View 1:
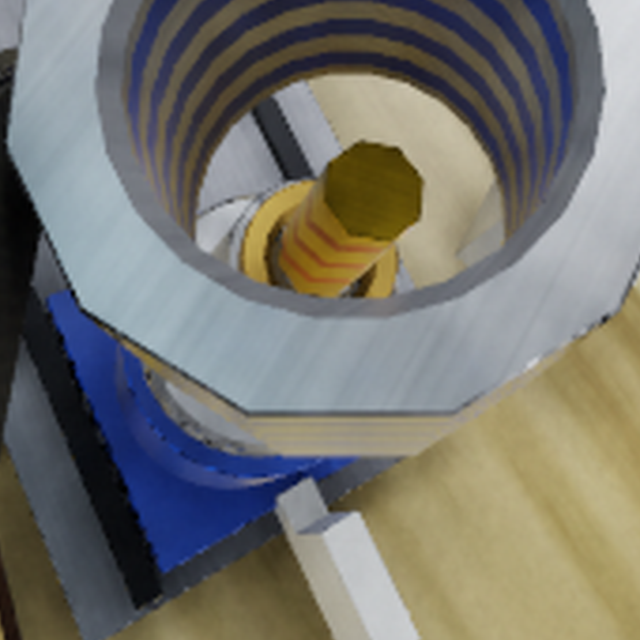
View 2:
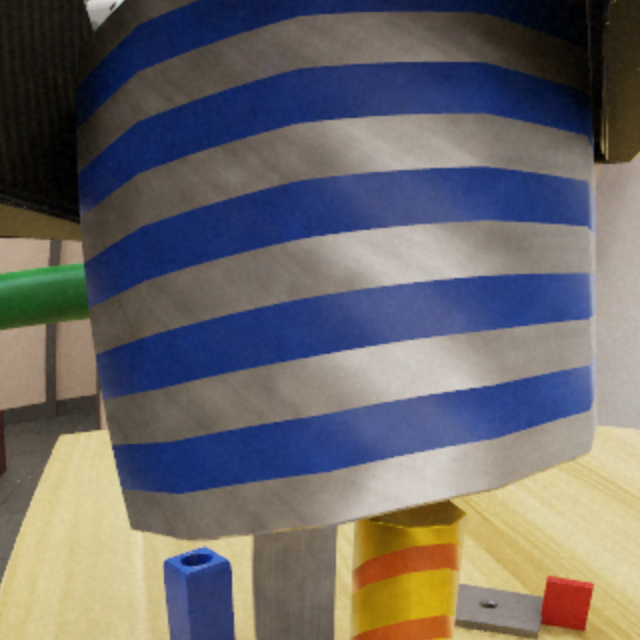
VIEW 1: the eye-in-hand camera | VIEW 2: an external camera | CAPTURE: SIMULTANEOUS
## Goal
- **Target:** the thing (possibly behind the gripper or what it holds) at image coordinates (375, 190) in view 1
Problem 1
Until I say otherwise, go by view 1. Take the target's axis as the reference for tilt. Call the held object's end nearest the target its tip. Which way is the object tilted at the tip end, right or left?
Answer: Right

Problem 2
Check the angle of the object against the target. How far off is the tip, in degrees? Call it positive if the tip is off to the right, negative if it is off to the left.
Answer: +13°

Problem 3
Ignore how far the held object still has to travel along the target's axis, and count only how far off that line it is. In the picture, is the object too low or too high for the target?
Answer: It's too low in the picture.

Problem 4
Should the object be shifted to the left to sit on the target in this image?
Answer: No
